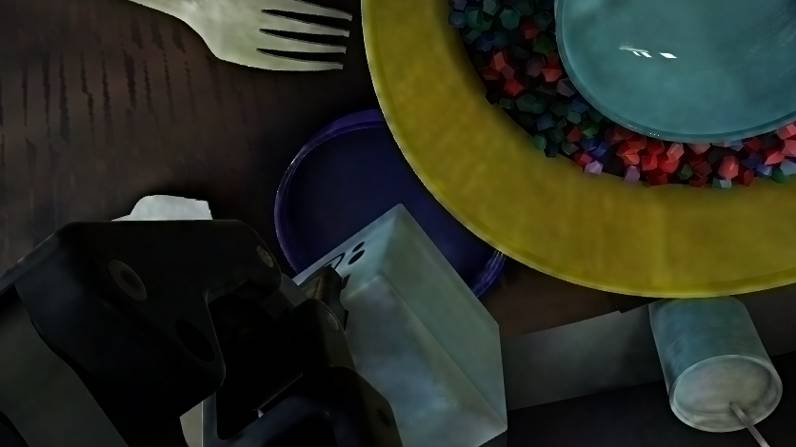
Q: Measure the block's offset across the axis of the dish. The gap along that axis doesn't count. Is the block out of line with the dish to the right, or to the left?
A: right
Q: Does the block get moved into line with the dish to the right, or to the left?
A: left
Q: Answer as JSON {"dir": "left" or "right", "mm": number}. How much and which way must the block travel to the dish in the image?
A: {"dir": "left", "mm": 4.5}
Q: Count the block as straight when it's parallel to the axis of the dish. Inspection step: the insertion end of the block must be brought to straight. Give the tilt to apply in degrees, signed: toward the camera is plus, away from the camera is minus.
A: 15°
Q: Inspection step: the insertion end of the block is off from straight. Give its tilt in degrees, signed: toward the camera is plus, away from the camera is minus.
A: -15°
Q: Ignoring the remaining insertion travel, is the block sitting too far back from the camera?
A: No.
